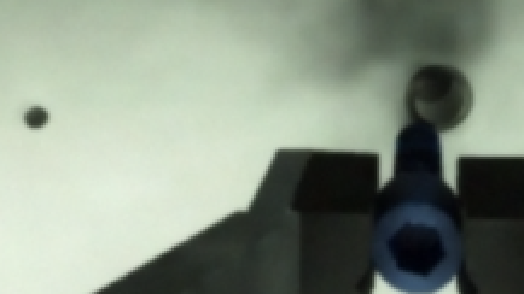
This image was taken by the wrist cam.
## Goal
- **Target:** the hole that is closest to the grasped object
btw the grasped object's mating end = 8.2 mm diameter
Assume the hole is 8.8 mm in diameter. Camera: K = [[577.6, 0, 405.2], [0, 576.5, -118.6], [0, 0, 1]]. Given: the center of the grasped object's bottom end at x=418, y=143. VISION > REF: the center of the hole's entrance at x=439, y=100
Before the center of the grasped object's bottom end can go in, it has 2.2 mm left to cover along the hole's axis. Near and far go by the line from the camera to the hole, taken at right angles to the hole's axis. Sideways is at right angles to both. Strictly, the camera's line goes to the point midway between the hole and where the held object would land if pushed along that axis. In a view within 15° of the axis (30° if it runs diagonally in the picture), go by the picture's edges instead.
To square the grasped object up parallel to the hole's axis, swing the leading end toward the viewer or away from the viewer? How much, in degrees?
3° toward

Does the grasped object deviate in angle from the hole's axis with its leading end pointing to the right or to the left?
right

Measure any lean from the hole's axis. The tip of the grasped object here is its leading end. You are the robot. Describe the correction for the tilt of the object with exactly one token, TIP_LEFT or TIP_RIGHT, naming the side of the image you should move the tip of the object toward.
TIP_LEFT

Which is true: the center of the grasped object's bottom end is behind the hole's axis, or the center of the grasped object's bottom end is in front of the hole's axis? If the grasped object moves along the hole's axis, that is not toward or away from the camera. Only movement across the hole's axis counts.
behind
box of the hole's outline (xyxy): [415, 77, 463, 124]
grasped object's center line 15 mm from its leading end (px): x=416, y=191
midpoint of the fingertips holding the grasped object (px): x=417, y=194
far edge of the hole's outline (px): x=448, y=122
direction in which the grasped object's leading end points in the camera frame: [0.04, -0.04, 1.00]
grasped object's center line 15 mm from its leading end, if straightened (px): x=433, y=191
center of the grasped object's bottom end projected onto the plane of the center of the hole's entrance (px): x=416, y=137
